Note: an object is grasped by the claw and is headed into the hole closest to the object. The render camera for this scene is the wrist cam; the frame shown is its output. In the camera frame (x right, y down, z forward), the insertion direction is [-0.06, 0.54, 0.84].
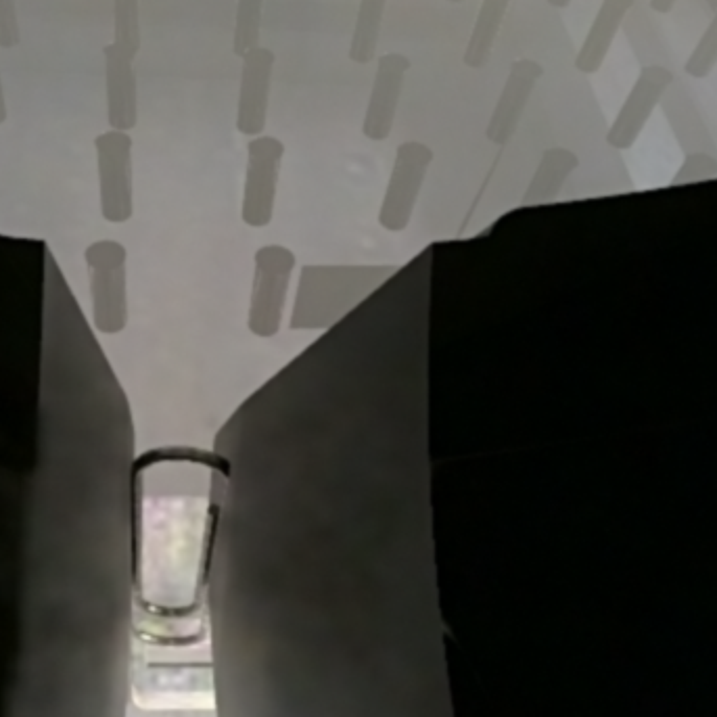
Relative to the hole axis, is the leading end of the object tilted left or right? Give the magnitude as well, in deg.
1° left
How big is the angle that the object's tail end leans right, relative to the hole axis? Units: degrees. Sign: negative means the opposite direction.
+1
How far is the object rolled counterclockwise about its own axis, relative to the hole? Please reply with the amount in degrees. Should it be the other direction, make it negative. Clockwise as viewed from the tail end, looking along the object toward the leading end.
-6
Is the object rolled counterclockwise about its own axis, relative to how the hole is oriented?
No
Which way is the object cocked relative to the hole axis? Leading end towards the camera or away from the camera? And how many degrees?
0°
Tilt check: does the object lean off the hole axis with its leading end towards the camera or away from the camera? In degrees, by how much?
0°
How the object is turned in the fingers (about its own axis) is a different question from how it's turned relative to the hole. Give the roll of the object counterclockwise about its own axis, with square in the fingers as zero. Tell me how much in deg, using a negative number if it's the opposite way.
-6
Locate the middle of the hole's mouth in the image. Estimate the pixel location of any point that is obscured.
(198,654)
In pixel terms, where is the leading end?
(164,642)
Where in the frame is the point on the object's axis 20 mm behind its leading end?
(171,554)
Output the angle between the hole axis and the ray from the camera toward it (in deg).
17
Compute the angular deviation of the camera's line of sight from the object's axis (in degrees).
18
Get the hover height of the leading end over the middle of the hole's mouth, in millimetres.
1.9
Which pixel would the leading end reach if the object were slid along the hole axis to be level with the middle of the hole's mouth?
(164,649)
